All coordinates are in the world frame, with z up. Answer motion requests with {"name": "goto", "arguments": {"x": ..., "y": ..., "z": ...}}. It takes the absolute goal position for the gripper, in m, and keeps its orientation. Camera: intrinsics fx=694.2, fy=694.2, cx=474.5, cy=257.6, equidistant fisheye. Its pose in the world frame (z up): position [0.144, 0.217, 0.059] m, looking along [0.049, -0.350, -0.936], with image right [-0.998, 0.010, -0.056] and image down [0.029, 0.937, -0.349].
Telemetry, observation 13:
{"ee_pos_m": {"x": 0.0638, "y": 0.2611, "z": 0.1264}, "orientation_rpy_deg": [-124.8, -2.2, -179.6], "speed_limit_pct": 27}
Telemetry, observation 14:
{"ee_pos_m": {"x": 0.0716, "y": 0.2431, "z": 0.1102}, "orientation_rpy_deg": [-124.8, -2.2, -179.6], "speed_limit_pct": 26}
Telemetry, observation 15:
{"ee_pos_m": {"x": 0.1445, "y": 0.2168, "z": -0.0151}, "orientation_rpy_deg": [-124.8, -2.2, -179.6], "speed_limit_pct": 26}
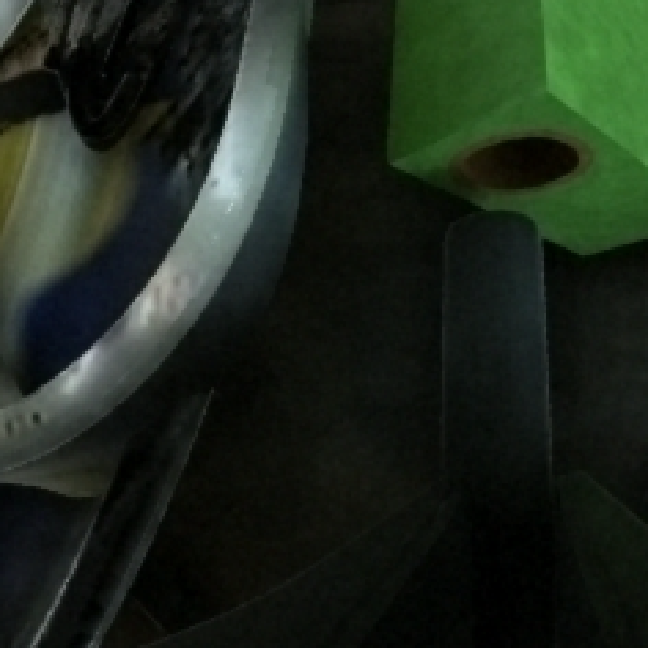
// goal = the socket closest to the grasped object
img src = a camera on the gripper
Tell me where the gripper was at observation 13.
{"x": 0.0638, "y": 0.2611, "z": 0.1264}
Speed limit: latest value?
26%
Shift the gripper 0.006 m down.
{"name": "goto", "arguments": {"x": 0.1445, "y": 0.2168, "z": -0.0211}}
